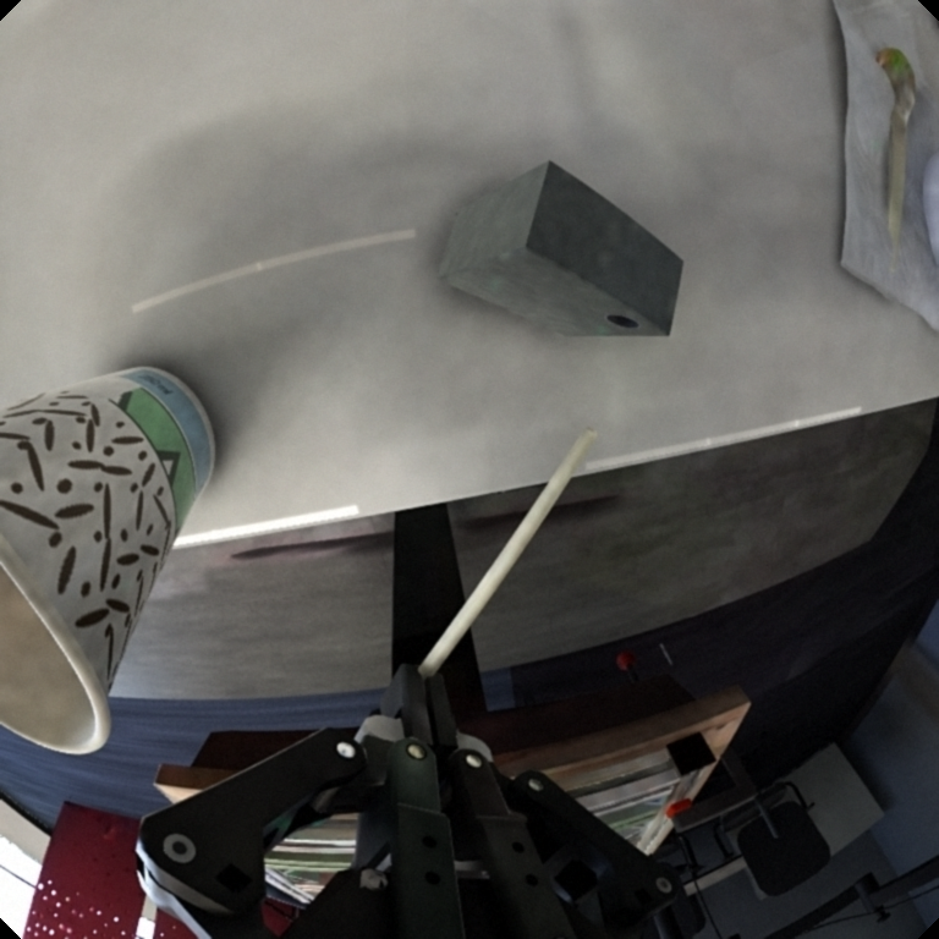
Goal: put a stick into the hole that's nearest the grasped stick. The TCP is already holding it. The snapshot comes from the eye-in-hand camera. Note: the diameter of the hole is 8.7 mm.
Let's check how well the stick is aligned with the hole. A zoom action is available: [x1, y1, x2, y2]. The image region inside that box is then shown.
[470, 300, 760, 590]
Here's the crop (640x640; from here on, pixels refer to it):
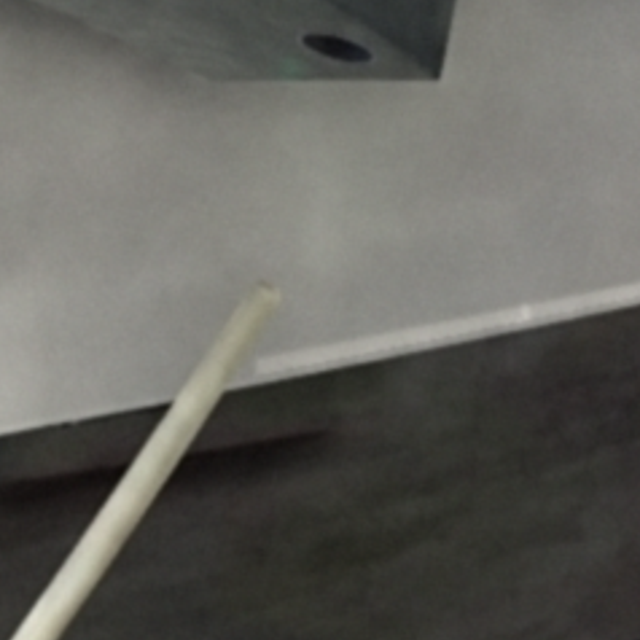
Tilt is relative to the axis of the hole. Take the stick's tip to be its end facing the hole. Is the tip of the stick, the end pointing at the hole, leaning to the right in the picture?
Yes
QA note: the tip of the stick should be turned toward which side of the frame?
Left
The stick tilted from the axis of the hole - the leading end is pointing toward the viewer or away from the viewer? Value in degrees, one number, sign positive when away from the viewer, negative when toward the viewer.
-8
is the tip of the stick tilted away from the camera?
no
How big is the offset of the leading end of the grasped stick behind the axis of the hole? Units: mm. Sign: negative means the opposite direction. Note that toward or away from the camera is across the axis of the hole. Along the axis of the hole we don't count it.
1
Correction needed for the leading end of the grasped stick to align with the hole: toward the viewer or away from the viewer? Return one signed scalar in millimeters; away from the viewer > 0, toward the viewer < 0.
-1
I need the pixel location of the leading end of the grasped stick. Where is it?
(270, 285)
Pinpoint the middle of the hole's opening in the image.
(337, 48)
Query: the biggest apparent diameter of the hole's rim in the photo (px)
74
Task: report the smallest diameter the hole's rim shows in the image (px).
22
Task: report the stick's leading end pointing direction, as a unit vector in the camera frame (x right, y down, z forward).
[0.49, -0.82, -0.29]
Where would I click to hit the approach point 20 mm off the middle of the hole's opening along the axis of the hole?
(297, 209)
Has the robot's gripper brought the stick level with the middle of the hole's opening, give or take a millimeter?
No
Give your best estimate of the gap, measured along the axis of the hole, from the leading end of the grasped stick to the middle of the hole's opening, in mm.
29
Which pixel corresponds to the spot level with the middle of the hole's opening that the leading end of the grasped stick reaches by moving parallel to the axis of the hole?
(330, 50)
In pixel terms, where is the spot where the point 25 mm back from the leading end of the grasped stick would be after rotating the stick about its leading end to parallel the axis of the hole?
(210, 491)
